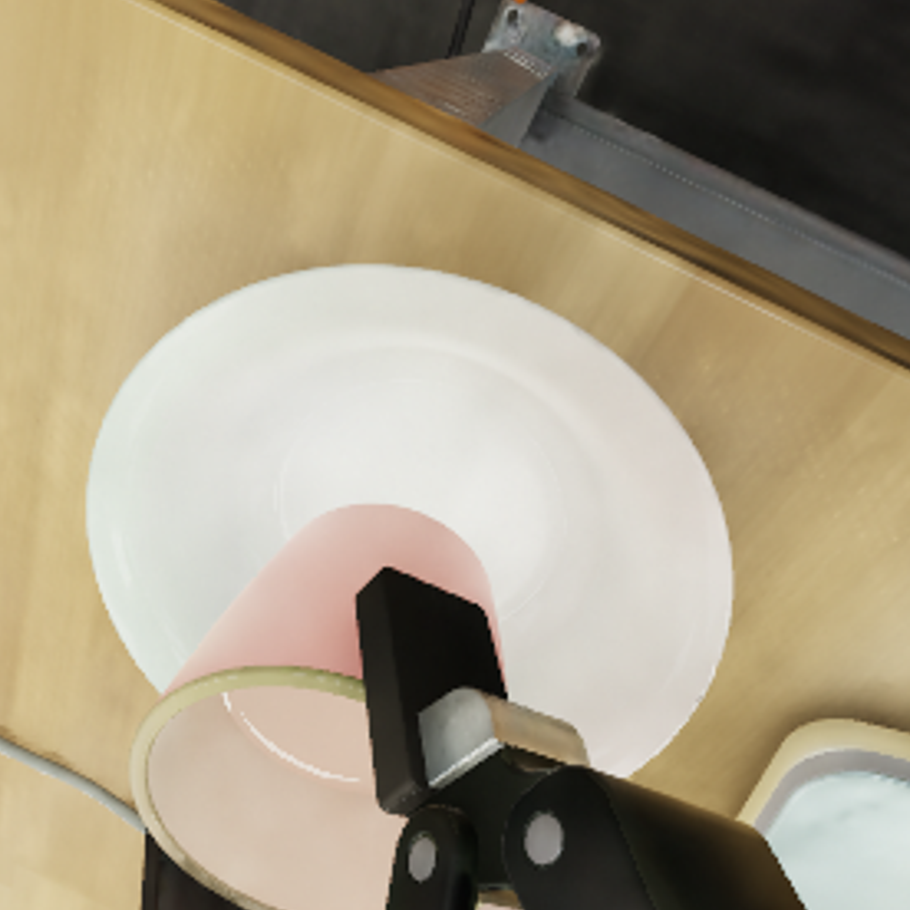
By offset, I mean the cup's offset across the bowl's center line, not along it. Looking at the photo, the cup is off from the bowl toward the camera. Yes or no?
Yes
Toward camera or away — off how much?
11.3 mm toward the camera.
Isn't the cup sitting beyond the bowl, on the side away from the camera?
No
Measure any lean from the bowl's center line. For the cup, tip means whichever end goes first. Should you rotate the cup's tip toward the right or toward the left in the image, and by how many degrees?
Toward the right, 3°
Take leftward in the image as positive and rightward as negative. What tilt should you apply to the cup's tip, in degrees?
-3°
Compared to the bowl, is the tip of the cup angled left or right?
Left.
